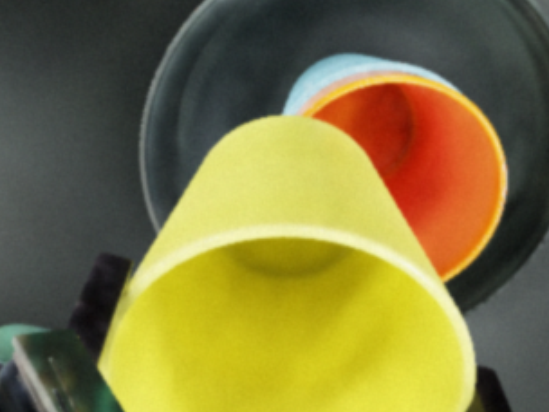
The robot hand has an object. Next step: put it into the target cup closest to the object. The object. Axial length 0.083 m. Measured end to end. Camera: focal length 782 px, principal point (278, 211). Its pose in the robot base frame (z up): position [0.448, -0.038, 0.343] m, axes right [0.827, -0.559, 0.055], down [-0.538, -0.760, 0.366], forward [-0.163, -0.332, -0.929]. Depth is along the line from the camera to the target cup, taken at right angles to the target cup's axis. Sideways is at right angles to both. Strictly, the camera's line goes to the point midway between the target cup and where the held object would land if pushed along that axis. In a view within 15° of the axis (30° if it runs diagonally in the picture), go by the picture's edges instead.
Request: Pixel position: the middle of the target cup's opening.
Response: (388, 194)

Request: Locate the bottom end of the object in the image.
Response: (287, 198)

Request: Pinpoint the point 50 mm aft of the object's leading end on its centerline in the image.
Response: (286, 295)

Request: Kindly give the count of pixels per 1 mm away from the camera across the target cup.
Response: 2.8

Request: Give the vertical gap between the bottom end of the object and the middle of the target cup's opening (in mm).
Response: 17.9 mm

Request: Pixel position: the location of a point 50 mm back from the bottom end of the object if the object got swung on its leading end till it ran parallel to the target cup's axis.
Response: (300, 271)

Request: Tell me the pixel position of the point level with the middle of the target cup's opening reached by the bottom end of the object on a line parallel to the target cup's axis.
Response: (283, 178)

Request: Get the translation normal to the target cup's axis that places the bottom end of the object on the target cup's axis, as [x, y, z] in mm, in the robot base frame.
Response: [25.2, -24.2, 0.0]

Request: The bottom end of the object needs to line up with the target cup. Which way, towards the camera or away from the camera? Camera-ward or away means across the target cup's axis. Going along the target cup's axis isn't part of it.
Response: away

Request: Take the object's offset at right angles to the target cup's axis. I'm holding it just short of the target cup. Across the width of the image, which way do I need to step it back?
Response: To the right.

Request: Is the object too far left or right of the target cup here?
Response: left

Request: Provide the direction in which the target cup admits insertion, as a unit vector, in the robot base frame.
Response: [0.00, 0.00, -1.00]

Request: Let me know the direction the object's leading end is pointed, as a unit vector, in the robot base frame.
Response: [0.13, 0.07, -0.99]

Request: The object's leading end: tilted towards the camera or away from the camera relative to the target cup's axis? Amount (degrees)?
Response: towards, 6°

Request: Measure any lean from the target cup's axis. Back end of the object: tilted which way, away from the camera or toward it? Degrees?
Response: Away from the camera, 6°

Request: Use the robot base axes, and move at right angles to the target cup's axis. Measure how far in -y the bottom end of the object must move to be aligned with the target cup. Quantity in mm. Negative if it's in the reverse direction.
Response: 24.2

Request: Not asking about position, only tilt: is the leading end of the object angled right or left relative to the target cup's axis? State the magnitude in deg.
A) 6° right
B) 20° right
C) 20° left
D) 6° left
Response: A

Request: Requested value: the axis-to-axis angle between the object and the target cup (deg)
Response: 9°
